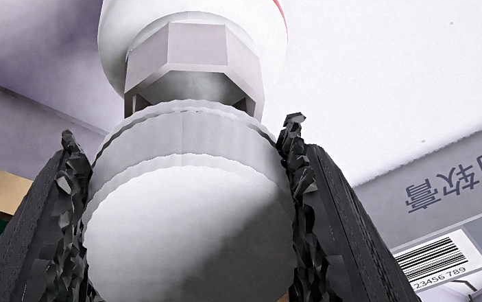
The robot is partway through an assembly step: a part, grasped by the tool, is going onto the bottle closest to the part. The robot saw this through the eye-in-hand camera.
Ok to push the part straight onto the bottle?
Not yet. Swing the part's tail end 14 deg away from the camera, pivoting on its leading end. Then slide it straight on.
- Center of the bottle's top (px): x=193, y=118
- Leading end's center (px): x=190, y=187
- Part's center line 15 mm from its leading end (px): x=190, y=255
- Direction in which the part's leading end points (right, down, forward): [0.02, -0.46, 0.89]
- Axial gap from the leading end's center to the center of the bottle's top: 0.0155 m
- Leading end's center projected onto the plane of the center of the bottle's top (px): x=190, y=117
